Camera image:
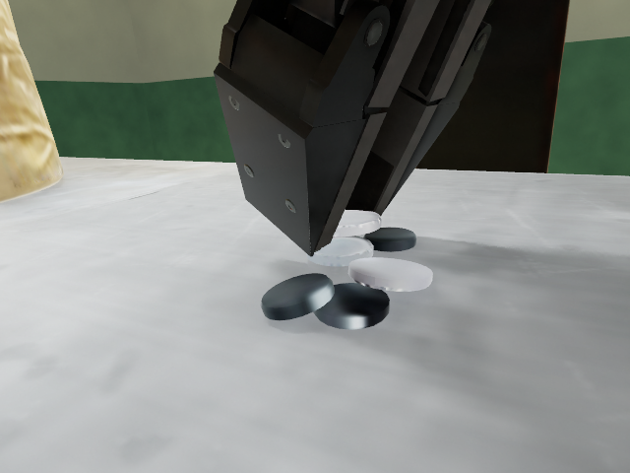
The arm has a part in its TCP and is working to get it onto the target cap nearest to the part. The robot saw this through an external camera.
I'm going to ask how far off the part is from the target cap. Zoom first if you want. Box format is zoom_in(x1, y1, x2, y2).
zoom_in(270, 170, 420, 320)
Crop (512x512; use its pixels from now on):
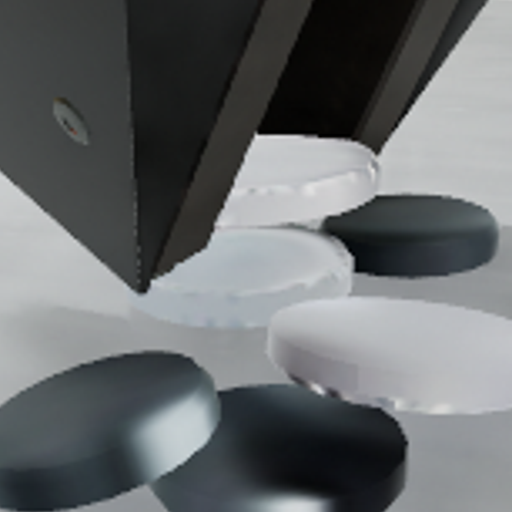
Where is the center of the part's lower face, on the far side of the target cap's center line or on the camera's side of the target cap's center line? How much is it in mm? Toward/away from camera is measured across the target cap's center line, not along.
Camera's side, 3.0 mm
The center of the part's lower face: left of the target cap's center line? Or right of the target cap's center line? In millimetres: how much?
Right, 2.0 mm
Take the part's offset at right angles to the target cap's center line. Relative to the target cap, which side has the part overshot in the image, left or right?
Right
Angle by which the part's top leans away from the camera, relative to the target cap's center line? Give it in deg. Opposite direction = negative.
3
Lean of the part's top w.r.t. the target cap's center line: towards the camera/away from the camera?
Away
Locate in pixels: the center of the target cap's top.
(236, 252)
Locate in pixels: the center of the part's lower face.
(259, 193)
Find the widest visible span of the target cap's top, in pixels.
231 px
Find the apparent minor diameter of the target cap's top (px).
78 px
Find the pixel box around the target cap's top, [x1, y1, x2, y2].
[121, 216, 352, 295]
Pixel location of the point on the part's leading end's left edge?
(139, 201)
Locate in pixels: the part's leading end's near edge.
(260, 226)
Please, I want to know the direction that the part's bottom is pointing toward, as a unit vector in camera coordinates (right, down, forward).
[0.09, 0.96, 0.27]
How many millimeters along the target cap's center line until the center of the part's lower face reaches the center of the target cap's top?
6.1 mm
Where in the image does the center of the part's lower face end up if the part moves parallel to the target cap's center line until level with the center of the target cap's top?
(260, 264)
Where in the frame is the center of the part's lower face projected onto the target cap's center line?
(234, 183)
